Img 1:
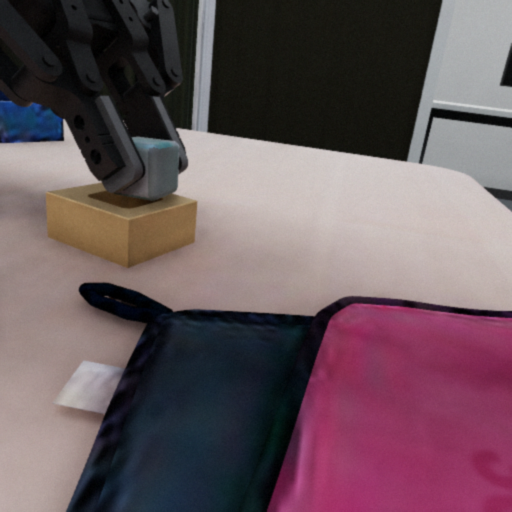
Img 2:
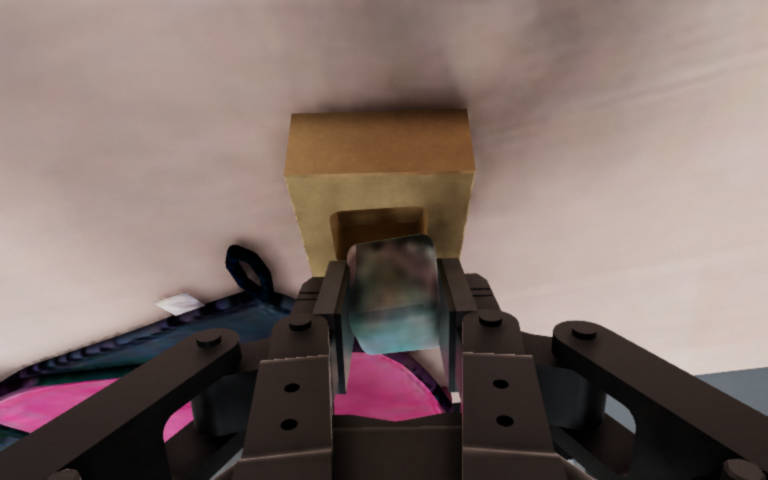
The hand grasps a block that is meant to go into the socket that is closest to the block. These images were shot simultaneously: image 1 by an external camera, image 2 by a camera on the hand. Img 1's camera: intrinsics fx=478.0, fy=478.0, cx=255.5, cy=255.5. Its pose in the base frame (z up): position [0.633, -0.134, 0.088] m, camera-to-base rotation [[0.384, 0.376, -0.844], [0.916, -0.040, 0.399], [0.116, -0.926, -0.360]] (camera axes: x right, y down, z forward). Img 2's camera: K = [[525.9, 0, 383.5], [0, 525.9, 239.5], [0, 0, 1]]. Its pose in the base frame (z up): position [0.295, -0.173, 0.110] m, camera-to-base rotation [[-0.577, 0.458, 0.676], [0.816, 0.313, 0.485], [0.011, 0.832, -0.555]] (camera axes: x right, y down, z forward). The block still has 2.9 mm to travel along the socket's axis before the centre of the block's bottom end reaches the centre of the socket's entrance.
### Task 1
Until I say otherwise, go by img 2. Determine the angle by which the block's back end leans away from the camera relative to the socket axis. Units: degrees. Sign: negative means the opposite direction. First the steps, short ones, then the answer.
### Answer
If it were straight, the block would be seen about 58° from end-on
It's seen about 55° from end-on
Its back end leans 58 - 55 = 3° nearer to the camera, so its leading end points further from the camera
Answer: -3
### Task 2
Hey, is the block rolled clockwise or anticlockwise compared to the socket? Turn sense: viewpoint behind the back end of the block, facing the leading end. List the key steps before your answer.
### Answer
Across its leading end, its midline runs from (356, 264) to (435, 254)
Matched to the socket, that would run from (355, 260) to (435, 258)
So it's rolled about 9° anticlockwise
Answer: anticlockwise
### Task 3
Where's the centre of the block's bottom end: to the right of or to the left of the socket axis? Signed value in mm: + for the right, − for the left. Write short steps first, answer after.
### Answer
Leading end at (395, 259), socket at (379, 237)
Gap along the axis ≈ 2.9 mm
Pushed straight in, it lands at (394, 251)
Its miss has a component of 15.1 px to the right
Scale that way ≈ 3.31 px/mm
Offset = 15.1 / 3.31 = 4.6 mm
Answer: 4.6
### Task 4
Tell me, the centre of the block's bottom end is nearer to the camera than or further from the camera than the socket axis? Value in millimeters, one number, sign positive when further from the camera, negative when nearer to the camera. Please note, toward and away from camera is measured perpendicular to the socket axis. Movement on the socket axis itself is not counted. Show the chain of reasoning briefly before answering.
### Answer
Img 2: leading end at (395, 259), socket at (379, 237)
Img 1: leading end at (144, 193), socket at (125, 197)
Let g be the gap along the axis, d the offset away from img 2's camera, and s the offset to the right in img 2
s ≈ 4.6 mm
In img 2 it looks 6.8 mm out along the axis: 0.83 g + 0.56 d - 0.01 s = 6.8
In img 1 it looks 2.1 mm out along the axis: 0.96 g - 0.19 d + 0.19 s = 2.1
Solving: g = 2.9 mm, d = 8.0 mm
Answer: 8.0
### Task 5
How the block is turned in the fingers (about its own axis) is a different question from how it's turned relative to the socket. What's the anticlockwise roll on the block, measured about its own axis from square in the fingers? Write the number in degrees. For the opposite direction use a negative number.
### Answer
9
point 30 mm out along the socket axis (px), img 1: (127, 134)
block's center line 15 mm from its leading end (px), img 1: (144, 162)
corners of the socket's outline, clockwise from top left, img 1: (81, 194), (124, 186), (168, 199), (127, 209)
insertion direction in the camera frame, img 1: [-0.12, 0.93, 0.36]
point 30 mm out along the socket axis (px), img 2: (380, 331)
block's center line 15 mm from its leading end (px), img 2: (396, 302)
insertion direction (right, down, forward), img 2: [-0.01, -0.83, 0.55]
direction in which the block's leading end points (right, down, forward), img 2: [-0.01, -0.80, 0.60]
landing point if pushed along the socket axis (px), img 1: (144, 199)
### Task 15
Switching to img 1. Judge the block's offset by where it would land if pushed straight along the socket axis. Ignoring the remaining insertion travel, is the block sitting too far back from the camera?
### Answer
No.
